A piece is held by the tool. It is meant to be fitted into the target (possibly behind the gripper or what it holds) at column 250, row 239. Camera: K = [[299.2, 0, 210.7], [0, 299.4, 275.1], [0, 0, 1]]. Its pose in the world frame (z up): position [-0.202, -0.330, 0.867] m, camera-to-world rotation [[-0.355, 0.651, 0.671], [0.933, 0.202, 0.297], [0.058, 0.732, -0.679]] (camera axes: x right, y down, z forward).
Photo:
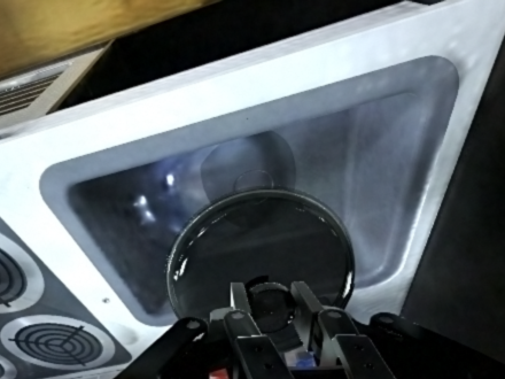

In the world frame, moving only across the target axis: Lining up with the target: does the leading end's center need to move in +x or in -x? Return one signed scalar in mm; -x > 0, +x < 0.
-8

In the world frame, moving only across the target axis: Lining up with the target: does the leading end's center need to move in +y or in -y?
+y

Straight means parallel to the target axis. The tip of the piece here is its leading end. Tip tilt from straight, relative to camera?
18° away from the camera.

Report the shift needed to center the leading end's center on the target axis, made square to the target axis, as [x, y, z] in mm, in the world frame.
[7.6, 6.3, 0.0]

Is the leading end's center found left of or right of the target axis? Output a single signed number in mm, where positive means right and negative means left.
-1

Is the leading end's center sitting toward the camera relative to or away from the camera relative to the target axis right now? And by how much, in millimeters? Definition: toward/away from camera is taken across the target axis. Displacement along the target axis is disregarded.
Toward, 10 mm

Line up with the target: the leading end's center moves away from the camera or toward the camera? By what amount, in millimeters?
Away, 10 mm

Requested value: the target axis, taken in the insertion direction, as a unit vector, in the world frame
[0.00, 0.00, -1.00]
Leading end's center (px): (258, 279)
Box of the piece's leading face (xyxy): [165, 184, 352, 349]
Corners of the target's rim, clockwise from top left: (58, 188), (436, 83), (384, 275), (153, 321)
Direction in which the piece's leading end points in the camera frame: [-0.03, -0.49, 0.87]
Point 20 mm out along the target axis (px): (254, 257)
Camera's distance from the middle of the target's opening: 23.8 cm
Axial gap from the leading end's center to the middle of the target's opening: 51 mm
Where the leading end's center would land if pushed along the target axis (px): (247, 230)
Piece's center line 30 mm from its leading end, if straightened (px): (267, 318)
